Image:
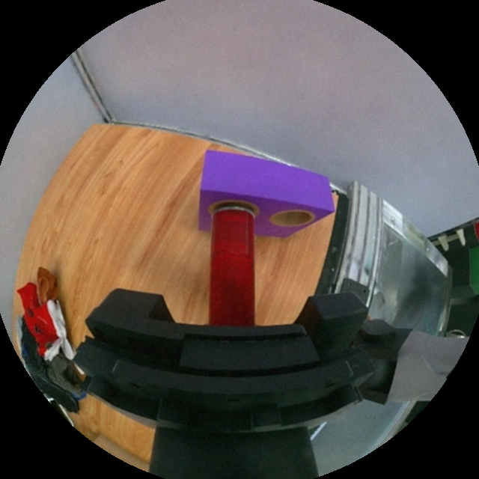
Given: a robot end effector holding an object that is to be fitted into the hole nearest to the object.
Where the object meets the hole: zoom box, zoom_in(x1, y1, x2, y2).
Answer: zoom_in(160, 160, 350, 350)
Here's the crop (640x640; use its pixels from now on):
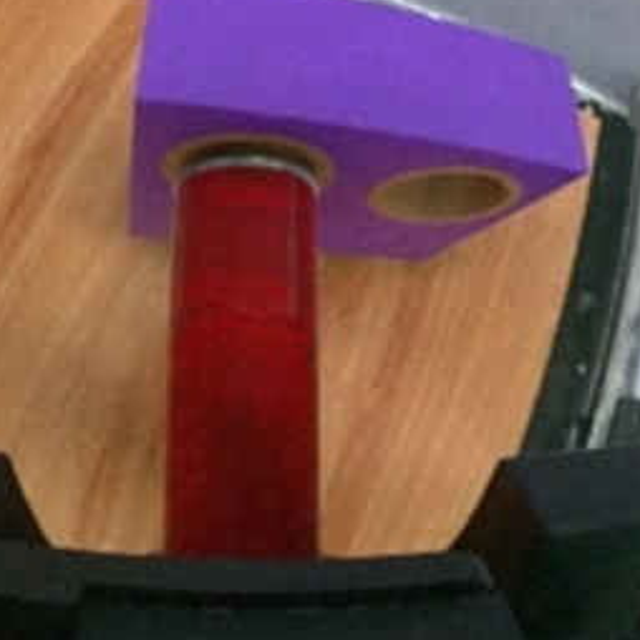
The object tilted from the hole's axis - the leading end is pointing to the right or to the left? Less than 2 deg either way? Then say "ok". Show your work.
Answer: Leading end at [245, 188]
50 mm back along its center line: [242, 367]
If it were straight, that would be at [240, 368]
The difference has a component of 1.9 px to the right
At about 3.86 px/mm, that's 1.9 / 3.86 = 0.5 mm
Its tail end leans asin(0.5 / 50) = 1° that way, so its leading end points to the left
Final answer: ok
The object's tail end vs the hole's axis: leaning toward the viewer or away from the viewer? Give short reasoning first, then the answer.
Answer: If it were straight, the object would be seen about 68° from end-on
It's seen about 66° from end-on
Its tail end leans 68 - 66 = 2° toward the viewer, so its leading end points away from the viewer
Final answer: toward
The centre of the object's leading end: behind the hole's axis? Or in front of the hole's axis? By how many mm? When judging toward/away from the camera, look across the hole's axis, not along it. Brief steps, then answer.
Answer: Leading end at [245, 188], hole at [248, 173]
Gap along the axis ≈ 4.9 mm
Pushed straight in, it lands at [246, 172]
Its miss has a component of 0.6 px toward the viewer
Scale that way ≈ 1.39 px/mm
Offset = 0.6 / 1.39 = 0.4 mm
Final answer: 0.4 mm in front
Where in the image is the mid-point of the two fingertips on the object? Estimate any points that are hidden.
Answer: [236, 561]
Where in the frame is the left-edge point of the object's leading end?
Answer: [174, 187]
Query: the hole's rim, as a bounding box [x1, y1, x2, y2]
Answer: [175, 140, 320, 198]
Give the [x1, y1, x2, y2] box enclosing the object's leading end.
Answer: [174, 155, 317, 214]
